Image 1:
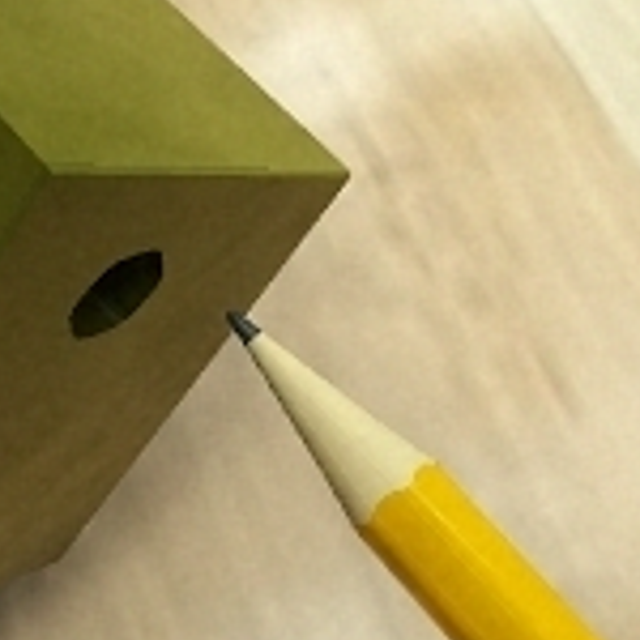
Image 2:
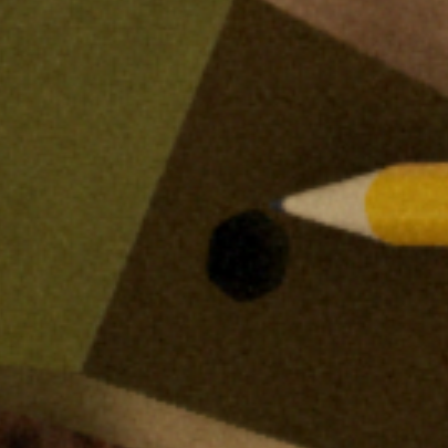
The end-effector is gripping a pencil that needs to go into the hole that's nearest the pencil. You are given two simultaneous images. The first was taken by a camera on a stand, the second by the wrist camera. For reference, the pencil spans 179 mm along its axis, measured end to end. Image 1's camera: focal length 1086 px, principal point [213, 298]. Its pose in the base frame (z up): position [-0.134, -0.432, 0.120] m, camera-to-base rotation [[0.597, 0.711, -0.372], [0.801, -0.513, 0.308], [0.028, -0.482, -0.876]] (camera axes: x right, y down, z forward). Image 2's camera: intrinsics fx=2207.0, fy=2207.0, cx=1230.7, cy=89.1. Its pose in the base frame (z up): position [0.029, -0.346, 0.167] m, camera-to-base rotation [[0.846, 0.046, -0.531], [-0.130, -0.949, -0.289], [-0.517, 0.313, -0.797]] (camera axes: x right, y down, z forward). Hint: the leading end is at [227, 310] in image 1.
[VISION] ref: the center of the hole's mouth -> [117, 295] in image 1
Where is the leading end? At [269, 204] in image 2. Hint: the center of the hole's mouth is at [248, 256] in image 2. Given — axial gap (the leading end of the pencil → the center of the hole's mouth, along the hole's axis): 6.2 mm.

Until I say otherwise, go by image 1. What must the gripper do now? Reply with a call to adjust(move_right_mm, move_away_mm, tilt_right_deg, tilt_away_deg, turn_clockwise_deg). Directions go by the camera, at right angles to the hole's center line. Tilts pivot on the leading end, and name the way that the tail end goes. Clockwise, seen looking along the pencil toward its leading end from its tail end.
adjust(-5.3, -1.8, 1, -4, 0)
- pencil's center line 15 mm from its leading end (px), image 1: [363, 462]
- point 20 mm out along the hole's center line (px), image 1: [295, 493]
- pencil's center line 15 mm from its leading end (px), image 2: [374, 204]
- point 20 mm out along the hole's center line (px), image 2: [375, 263]
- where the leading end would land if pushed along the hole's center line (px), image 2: [232, 203]
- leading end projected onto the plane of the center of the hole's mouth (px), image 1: [175, 255]
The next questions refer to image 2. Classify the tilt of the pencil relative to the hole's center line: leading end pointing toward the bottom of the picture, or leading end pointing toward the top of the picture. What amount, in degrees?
1.5° down
